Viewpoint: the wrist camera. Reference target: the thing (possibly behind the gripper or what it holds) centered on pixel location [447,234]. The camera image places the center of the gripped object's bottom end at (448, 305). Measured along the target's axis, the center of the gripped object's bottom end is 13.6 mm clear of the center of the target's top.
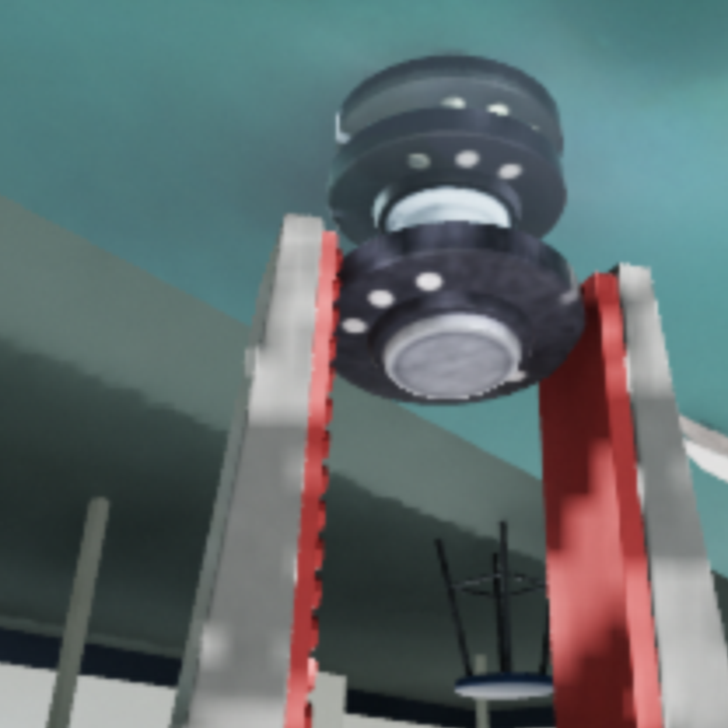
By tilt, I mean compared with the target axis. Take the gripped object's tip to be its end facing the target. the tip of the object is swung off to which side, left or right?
left
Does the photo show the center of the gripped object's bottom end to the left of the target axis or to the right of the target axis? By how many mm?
0.2 mm left
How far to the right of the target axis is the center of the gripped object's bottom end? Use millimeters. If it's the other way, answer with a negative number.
-0.2
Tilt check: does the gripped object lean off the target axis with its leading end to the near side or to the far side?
Far side
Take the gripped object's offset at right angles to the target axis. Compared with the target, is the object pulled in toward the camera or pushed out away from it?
Pulled in
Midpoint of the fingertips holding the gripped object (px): (449, 294)
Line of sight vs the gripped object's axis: 53.9°
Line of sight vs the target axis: 57.3°
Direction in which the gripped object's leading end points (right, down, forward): [-0.03, -0.73, 0.68]
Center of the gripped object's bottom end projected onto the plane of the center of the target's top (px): (446, 223)
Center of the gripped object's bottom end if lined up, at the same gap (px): (450, 315)
